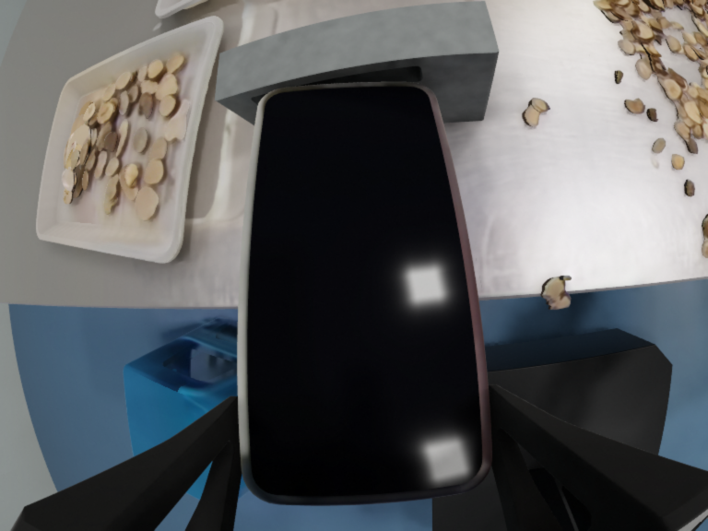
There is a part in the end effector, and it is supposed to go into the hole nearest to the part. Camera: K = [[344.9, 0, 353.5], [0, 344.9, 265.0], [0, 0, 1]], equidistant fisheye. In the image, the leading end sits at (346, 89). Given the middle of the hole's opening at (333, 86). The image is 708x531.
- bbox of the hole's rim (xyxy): [249, 65, 423, 109]
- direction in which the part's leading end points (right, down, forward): [-0.05, -0.95, 0.32]
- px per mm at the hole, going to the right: 2.1
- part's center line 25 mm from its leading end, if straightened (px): (349, 138)
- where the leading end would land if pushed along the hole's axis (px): (346, 84)
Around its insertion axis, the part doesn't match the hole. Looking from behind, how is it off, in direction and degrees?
Clockwise by 15°
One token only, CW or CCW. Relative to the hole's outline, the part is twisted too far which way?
CW
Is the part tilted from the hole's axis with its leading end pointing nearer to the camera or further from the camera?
further
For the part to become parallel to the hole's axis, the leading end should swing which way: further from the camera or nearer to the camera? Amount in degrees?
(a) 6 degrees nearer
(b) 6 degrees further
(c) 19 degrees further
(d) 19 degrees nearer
d
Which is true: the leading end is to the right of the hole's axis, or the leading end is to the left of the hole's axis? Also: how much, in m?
right, 0.006 m
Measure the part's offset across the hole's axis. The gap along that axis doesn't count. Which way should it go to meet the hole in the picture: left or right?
Left
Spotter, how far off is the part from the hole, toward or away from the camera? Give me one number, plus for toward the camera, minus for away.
+2 mm
